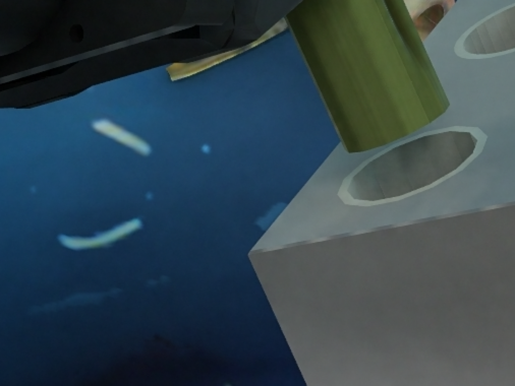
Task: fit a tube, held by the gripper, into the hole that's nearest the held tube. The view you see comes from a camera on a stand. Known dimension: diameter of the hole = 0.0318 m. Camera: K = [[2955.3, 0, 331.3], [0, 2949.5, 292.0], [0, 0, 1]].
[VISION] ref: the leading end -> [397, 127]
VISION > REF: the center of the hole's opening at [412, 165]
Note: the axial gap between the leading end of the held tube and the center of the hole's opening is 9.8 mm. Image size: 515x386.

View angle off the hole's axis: 70.0°
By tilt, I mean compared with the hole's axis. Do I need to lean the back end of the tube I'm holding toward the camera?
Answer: Yes.
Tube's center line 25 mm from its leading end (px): [351, 27]
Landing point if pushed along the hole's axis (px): [413, 164]
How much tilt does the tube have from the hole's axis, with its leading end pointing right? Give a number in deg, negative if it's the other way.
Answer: 1.5
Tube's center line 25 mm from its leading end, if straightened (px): [355, 29]
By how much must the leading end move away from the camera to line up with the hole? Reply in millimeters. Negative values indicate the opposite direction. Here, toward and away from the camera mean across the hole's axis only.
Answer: -0.2
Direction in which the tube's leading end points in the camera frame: [0.41, 0.88, 0.24]
